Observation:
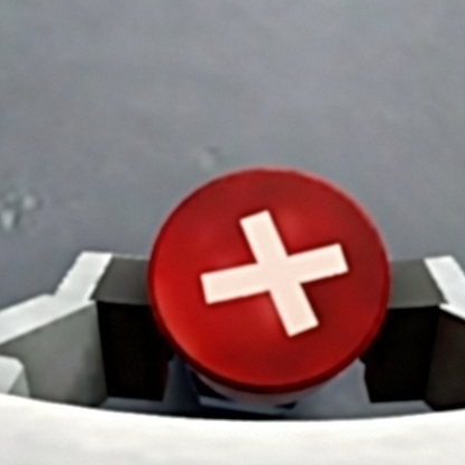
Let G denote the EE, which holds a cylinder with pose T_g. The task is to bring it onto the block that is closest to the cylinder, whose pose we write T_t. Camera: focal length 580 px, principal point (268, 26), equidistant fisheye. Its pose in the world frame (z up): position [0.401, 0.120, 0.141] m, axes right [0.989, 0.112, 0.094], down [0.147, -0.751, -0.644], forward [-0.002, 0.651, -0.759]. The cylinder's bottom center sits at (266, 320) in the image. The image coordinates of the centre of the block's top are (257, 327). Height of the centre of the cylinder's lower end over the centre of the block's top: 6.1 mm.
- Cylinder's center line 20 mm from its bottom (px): (268, 293)
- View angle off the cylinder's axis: 11 degrees
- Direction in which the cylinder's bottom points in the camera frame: [-0.02, 0.65, 0.76]
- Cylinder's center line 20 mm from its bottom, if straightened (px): (279, 293)
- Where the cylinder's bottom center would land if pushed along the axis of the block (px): (263, 326)

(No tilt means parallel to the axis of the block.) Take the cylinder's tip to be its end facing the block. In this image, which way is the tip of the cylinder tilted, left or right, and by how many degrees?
Right, 5 degrees

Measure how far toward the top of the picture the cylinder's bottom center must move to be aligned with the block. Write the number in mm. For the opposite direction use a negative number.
0

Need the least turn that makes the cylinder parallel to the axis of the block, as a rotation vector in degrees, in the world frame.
[0, 5, 0]

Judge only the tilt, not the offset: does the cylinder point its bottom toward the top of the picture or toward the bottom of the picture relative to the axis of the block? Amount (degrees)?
0 degrees

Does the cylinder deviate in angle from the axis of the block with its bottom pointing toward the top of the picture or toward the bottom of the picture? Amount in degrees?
0 degrees

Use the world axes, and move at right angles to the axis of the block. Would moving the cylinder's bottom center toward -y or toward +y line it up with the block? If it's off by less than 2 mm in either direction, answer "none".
none

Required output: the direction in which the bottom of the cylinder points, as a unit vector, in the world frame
[0.08, 0.01, -1.00]

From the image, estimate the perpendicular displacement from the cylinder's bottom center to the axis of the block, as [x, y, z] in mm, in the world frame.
[-1.1, -0.3, 0.0]
